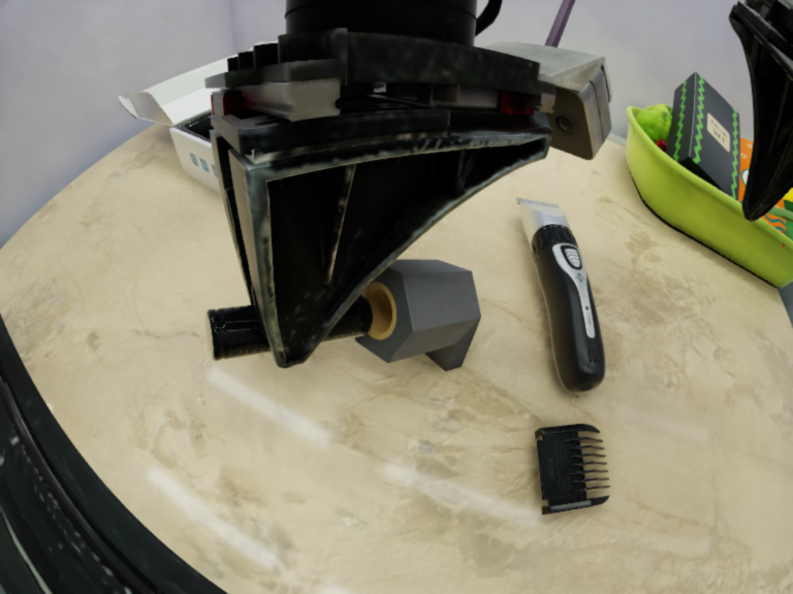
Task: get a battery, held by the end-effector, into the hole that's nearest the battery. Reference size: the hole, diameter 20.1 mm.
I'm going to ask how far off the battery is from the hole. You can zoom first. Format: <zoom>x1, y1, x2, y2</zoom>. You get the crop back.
<zoom>220, 210, 480, 470</zoom>
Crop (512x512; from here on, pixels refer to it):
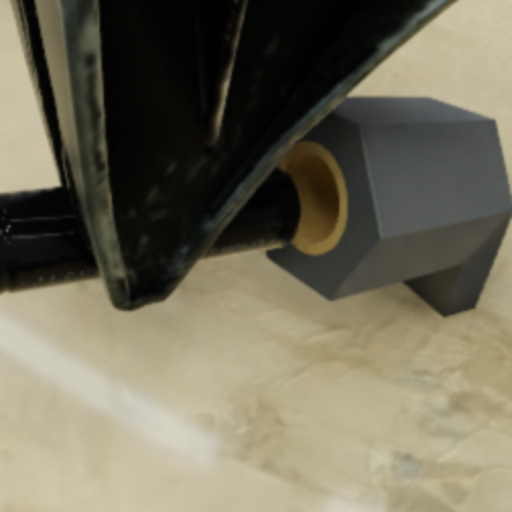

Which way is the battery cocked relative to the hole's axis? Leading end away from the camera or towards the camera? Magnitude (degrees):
towards, 3°

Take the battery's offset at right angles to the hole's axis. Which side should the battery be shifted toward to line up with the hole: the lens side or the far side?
the lens side

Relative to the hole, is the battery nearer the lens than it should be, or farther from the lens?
Farther
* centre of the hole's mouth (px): (308, 198)
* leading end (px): (281, 204)
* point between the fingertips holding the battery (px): (157, 237)
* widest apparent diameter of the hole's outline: 91 px
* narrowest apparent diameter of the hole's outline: 58 px
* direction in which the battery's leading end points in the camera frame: [0.76, -0.08, 0.64]
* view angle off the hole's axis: 51°
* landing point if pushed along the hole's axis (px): (291, 203)
